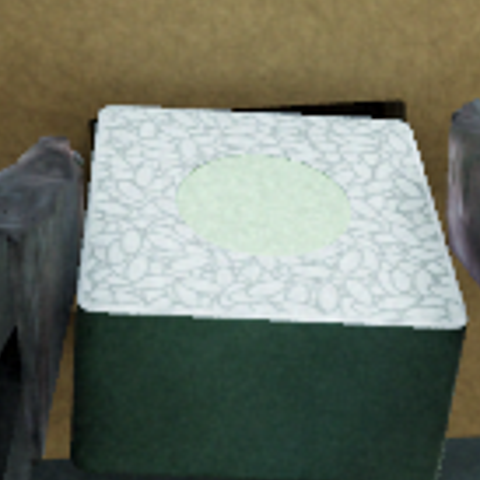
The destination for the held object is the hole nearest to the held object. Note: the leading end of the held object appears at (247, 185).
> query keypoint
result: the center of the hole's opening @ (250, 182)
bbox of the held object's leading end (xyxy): [93, 102, 409, 263]
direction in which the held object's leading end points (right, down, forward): [-0.01, -0.44, 0.90]
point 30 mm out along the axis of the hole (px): (262, 358)
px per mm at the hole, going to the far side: 6.6
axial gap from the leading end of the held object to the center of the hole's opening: 3 mm
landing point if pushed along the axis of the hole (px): (247, 172)
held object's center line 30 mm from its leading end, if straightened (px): (259, 365)

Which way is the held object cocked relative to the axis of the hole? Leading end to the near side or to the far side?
far side

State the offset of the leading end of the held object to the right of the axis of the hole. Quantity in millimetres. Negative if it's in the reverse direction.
0

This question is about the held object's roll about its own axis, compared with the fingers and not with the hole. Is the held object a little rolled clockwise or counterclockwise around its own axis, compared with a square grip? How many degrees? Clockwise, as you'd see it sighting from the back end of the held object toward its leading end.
clockwise, 7°

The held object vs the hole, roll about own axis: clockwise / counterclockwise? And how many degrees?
clockwise, 8°

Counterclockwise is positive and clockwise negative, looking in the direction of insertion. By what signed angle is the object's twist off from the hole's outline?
-8°

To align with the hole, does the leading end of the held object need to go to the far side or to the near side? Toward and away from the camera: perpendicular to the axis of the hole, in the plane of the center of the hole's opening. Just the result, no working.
far side

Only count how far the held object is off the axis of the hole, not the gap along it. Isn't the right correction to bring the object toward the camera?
No
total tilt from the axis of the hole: 3°
